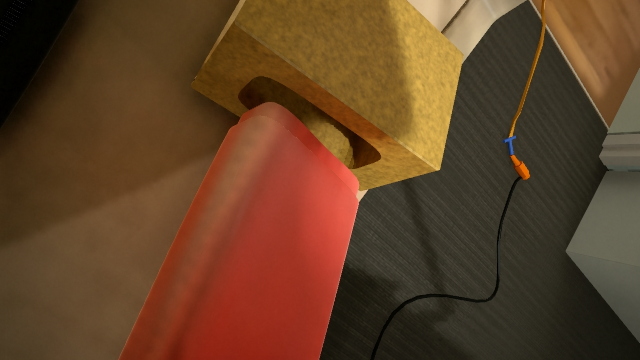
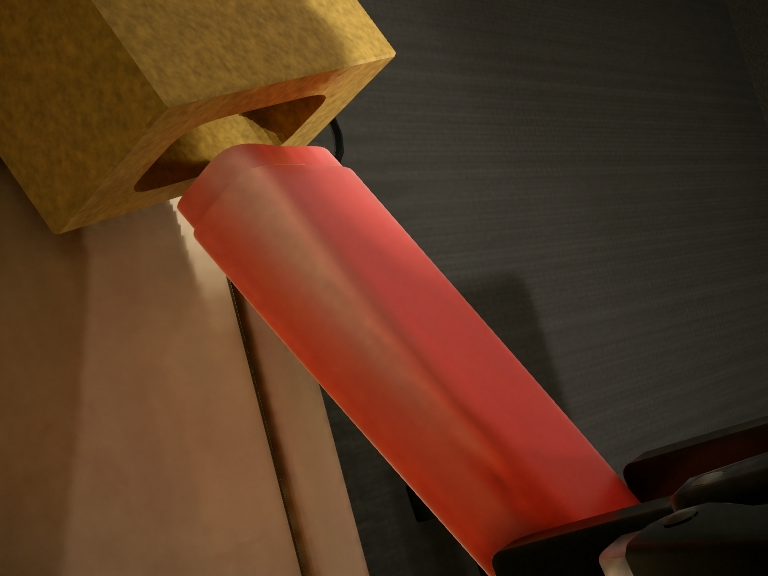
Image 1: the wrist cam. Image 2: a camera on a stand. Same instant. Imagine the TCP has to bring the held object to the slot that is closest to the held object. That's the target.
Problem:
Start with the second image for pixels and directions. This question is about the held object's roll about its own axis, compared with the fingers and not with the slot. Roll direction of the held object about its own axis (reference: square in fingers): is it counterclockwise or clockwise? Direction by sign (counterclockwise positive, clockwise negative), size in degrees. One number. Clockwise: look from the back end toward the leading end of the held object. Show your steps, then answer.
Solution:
Across its leading end, its midline runs from (228, 210) to (284, 144)
Square in the fingers, that would run from (237, 208) to (276, 145)
So it's rolled about 18° clockwise
=> -18
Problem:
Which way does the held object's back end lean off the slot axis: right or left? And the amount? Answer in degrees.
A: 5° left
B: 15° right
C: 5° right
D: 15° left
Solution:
C
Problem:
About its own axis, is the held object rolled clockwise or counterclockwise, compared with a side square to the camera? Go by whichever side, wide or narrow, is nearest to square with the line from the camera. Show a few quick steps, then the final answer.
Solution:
Across its leading end, its midline runs from (228, 210) to (284, 144)
Square to the camera, that would run from (220, 208) to (291, 147)
So it's rolled about 23° counterclockwise
=> Counterclockwise
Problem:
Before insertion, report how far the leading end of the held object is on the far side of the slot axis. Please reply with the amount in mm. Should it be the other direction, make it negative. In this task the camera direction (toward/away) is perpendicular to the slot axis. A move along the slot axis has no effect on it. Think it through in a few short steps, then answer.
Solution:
The second image: leading end at (256, 177), slot at (234, 141)
The first image: leading end at (303, 153), slot at (311, 128)
Let g be the gap along the axis, d the offset away from the second image's camera, and s the offset to the right in the second image
s ≈ -0.7 mm
In the second image it looks 8.0 mm out along the axis: 0.96 g + 0.27 d = 8.0
In the first image it looks 0.5 mm across the axis (right is positive): 0.51 d + 0.86 s = 0.5
Solving: g = 7.7 mm, d = 2.2 mm
=> +2.2
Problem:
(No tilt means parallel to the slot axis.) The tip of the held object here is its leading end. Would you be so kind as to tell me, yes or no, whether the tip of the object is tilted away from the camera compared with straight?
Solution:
Yes
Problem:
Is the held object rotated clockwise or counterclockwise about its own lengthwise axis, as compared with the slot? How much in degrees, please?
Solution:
13° clockwise
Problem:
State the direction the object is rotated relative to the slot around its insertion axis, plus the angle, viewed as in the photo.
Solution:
clockwise, 13°
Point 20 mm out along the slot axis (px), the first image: (289, 185)
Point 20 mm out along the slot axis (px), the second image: (294, 225)
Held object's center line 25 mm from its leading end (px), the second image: (338, 272)
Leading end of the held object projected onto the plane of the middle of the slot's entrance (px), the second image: (233, 146)
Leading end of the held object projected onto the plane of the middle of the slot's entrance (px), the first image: (311, 132)
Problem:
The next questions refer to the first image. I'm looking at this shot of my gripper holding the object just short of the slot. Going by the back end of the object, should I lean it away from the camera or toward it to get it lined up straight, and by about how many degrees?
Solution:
Away from the camera, 9°
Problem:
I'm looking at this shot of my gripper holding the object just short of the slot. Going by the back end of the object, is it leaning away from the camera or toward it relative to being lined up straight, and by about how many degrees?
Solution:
Toward the camera, 9°
